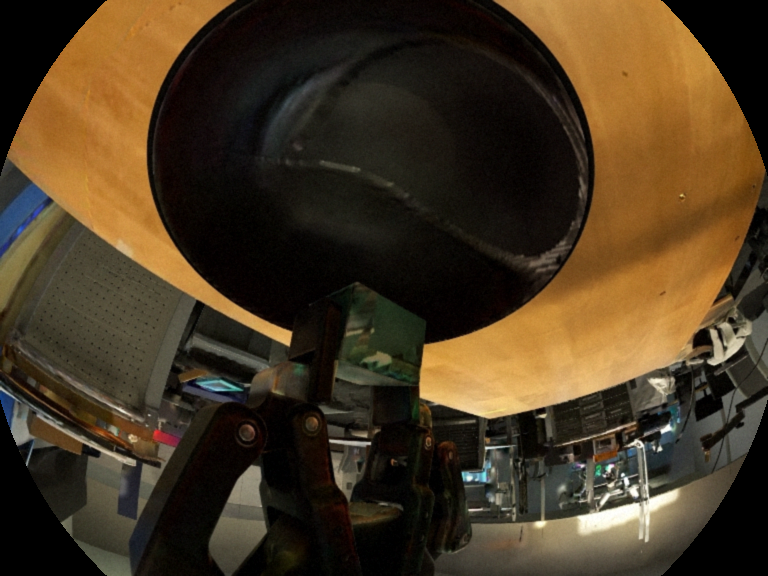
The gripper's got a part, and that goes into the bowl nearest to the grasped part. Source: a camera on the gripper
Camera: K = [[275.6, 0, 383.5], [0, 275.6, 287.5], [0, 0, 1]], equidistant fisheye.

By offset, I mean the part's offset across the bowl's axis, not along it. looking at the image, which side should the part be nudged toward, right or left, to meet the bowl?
left
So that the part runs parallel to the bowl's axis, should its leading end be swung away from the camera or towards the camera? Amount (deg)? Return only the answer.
Away, 9.1°
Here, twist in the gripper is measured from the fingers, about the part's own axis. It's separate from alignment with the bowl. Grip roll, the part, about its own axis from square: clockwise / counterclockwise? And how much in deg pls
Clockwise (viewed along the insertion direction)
Counterclockwise, 5.8°
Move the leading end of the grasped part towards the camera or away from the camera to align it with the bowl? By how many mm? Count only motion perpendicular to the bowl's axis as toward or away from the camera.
Towards, 33.5 mm
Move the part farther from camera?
No
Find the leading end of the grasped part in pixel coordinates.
(364, 311)
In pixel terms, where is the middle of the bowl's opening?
(355, 245)
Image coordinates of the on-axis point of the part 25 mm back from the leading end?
(351, 366)
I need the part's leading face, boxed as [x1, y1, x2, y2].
[307, 279, 427, 332]
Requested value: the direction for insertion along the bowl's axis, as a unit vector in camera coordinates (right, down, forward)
[0.05, -0.80, 0.59]
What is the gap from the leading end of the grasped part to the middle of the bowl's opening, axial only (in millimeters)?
6.4 mm
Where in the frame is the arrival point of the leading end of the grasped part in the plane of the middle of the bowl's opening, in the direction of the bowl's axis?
(366, 299)
